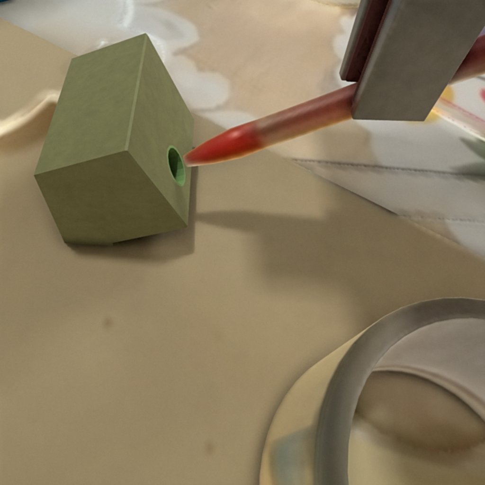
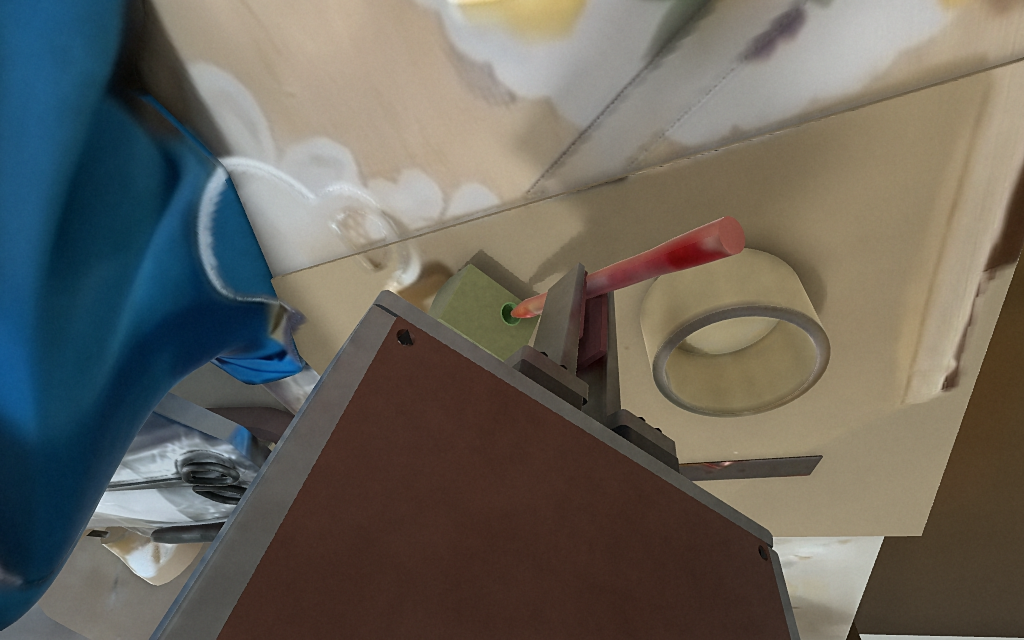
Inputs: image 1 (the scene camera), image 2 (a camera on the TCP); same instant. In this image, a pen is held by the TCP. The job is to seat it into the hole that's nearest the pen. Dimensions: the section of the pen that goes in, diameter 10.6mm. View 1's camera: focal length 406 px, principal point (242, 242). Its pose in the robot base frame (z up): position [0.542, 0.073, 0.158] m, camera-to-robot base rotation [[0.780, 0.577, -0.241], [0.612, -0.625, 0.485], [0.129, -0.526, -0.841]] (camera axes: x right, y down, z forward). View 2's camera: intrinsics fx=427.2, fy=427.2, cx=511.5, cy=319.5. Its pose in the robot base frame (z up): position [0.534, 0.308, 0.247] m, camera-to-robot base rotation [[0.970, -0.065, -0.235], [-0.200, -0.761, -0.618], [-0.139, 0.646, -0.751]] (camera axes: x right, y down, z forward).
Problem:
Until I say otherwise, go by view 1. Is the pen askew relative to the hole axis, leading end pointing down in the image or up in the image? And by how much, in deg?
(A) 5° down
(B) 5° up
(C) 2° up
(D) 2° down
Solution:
A
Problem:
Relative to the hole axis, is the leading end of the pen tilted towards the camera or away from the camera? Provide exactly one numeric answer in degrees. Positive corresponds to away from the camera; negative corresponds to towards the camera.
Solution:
2
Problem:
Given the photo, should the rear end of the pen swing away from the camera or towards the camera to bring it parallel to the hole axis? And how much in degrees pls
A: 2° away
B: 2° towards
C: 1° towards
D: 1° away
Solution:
A
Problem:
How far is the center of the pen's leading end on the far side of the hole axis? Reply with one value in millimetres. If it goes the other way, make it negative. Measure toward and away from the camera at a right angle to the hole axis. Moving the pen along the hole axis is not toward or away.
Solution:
-1
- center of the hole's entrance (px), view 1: (176, 165)
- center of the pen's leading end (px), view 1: (186, 161)
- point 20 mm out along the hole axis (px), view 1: (228, 153)
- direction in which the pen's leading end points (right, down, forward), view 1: [-0.92, 0.25, 0.31]
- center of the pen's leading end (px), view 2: (513, 313)
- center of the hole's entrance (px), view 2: (511, 313)
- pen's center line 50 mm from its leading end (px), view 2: (557, 297)
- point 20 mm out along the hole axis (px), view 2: (528, 306)
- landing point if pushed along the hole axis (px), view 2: (510, 315)
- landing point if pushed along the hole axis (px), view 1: (175, 163)
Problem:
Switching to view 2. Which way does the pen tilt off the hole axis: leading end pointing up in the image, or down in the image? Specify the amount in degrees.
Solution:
up, 1°
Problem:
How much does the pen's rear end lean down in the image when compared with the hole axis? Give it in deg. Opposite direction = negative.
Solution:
1
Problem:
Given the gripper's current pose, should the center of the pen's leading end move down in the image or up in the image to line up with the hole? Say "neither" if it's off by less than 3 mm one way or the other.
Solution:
neither
